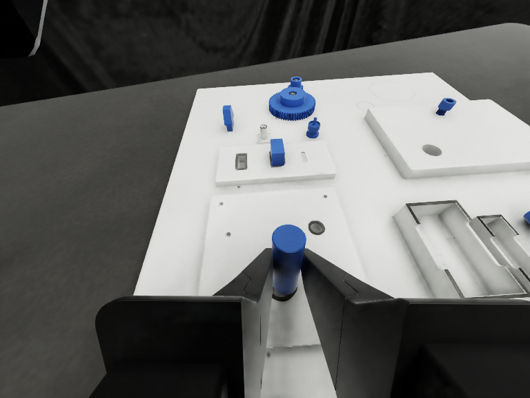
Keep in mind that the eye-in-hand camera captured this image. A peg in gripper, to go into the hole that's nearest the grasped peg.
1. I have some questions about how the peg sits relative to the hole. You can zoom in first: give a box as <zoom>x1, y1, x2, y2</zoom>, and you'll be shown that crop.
<zoom>230, 210, 330, 310</zoom>
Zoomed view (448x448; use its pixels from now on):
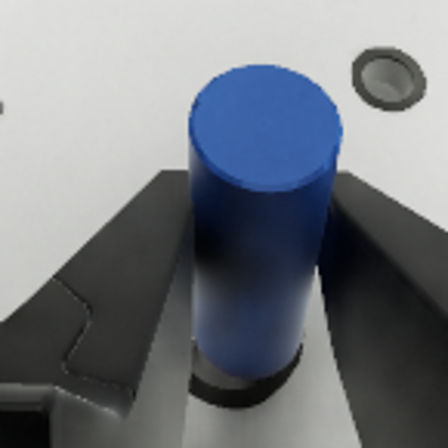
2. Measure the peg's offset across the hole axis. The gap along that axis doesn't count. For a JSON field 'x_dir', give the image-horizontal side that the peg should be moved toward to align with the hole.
left
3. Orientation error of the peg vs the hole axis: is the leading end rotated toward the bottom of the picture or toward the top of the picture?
down
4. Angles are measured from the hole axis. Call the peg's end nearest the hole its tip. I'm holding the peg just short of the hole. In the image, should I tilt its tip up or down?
Up
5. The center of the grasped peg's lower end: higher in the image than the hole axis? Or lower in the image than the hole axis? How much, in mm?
0 mm
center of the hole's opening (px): (230, 324)
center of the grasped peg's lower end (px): (246, 322)
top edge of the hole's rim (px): (227, 264)
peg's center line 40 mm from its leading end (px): (259, 170)
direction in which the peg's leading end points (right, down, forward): [0.04, 0.73, 0.68]
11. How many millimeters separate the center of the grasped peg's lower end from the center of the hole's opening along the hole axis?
Unclear when looking along the axis: probably 0 to 11 mm. A side view would settle it.
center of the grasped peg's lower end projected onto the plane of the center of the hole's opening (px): (246, 325)
